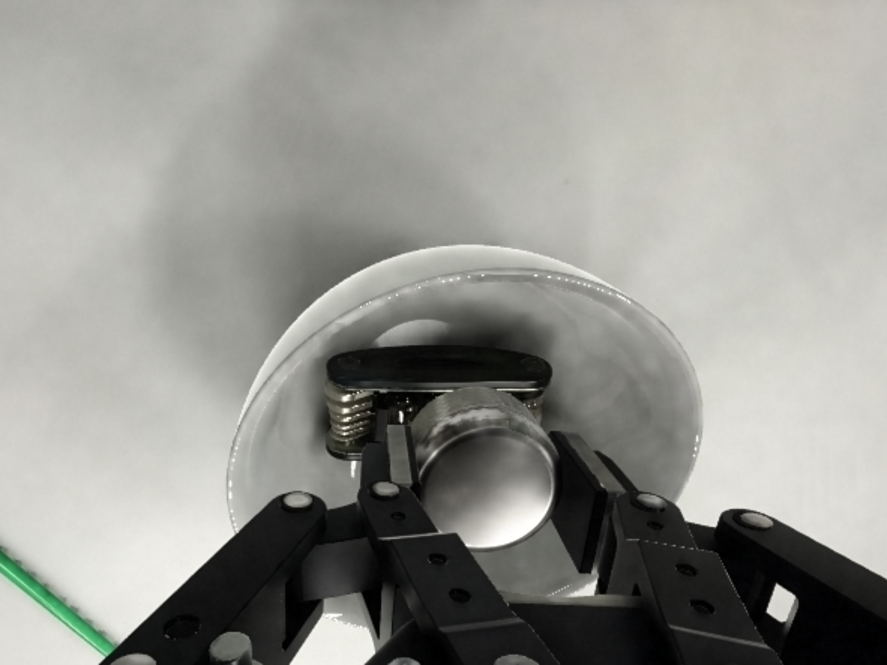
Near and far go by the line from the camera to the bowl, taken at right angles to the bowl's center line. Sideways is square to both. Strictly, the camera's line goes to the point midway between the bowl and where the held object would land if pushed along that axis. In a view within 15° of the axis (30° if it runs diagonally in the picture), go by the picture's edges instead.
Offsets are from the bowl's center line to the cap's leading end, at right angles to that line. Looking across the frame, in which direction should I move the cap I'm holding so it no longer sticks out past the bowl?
To the left.
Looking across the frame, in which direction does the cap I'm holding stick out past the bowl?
To the right.
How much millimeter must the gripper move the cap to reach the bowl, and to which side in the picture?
7 mm to the left
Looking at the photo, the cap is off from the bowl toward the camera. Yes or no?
Yes
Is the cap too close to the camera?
Yes.
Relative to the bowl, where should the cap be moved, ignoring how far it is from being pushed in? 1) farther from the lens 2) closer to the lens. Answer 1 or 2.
1
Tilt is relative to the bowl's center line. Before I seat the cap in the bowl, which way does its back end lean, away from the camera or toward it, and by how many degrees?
Toward the camera, by 16 degrees.
